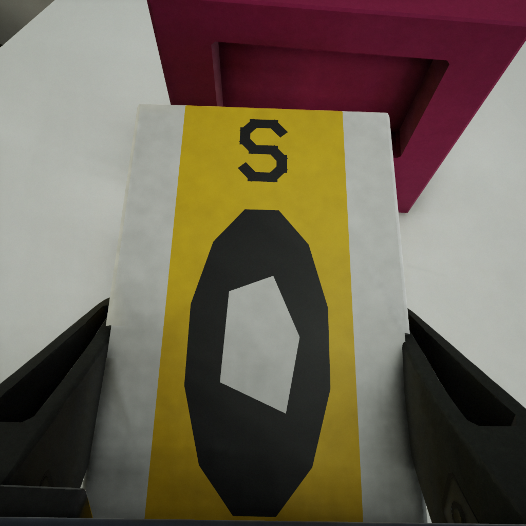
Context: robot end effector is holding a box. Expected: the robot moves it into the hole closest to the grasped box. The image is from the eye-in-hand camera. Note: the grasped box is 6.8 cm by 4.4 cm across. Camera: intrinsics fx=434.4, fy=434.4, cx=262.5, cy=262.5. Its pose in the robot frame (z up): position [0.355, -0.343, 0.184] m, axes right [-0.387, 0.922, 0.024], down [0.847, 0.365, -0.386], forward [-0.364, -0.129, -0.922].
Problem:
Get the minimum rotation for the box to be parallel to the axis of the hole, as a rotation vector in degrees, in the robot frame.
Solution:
[1, -3, -3]
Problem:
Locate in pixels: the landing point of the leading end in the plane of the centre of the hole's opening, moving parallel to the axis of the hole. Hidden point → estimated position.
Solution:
[267, 93]
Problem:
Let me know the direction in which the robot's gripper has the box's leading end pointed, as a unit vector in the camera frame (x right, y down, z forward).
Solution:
[0.02, -0.94, 0.34]
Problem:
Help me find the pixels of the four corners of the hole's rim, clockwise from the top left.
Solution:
[210, 41], [451, 60], [399, 158], [220, 143]
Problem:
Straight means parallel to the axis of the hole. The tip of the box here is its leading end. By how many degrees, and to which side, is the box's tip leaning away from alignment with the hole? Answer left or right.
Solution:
3 degrees, left
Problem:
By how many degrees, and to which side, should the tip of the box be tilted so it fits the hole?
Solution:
3° to the right
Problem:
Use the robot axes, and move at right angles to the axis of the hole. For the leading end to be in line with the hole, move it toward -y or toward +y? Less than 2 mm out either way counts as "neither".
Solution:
+y
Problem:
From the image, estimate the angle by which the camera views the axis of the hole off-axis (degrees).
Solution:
47°
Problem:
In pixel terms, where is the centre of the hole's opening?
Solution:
[319, 108]
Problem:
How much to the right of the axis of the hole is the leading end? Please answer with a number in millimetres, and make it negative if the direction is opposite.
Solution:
-17.8
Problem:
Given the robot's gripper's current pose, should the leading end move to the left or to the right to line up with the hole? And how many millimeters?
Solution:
right, 17.8 mm
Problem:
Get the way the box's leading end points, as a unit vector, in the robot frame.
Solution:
[-0.93, -0.37, 0.05]
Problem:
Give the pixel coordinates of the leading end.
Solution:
[262, 152]
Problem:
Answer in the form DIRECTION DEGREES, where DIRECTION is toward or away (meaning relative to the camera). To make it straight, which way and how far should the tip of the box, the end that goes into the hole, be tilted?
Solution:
away 3
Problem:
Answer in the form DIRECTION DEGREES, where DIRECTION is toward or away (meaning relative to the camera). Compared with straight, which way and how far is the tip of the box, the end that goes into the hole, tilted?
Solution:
toward 3
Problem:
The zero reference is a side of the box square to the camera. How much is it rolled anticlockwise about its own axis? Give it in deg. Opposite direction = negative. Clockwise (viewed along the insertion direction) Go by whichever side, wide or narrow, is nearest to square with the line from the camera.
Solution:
-1
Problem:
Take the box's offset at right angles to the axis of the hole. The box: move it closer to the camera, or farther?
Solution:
Farther
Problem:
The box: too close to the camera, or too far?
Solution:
Too close
